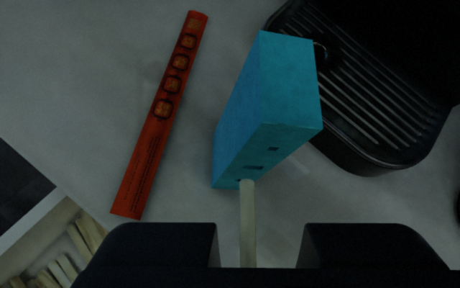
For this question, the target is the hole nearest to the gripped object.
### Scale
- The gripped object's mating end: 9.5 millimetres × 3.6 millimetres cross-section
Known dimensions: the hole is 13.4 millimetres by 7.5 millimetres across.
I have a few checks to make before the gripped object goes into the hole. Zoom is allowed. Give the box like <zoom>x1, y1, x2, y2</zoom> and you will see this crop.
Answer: <zoom>200, 140, 300, 240</zoom>
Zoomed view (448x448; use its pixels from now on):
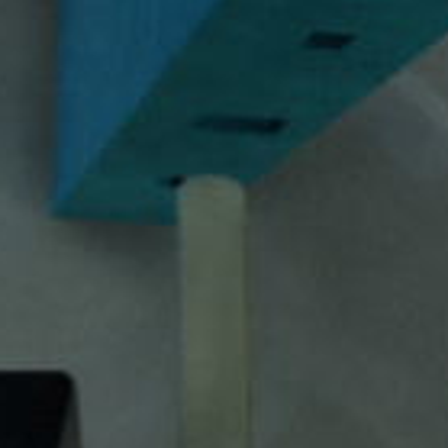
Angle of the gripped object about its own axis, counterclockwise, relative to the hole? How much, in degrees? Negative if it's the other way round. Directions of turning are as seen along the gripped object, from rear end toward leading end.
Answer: 5
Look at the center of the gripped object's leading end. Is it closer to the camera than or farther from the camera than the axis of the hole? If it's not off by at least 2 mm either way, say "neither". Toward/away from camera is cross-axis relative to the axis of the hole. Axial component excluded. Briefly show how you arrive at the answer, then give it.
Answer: Leading end at [210, 177], hole at [238, 124]
Gap along the axis ≈ 9.5 mm
Pushed straight in, it lands at [210, 110]
Its miss has a component of 13.9 px closer to the camera
Scale that way ≈ 2.05 px/mm
Offset = 13.9 / 2.05 = 6.8 mm
Answer: Closer
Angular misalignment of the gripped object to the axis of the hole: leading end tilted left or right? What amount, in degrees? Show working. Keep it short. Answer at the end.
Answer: Leading end at [210, 177]
30 mm back along its center line: [214, 405]
If it were straight, that would be at [212, 405]
The difference has a component of 1.3 px right
At about 7.8 px/mm, that's 1.3 / 7.8 = 0.2 mm
Its rear end leans asin(0.2 / 30) = 0° that way
Answer: 0°
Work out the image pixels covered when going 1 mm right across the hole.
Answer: 6.9
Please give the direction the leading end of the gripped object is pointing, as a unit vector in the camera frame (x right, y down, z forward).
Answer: [0.01, -0.93, 0.37]
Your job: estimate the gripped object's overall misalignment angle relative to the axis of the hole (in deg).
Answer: 0°
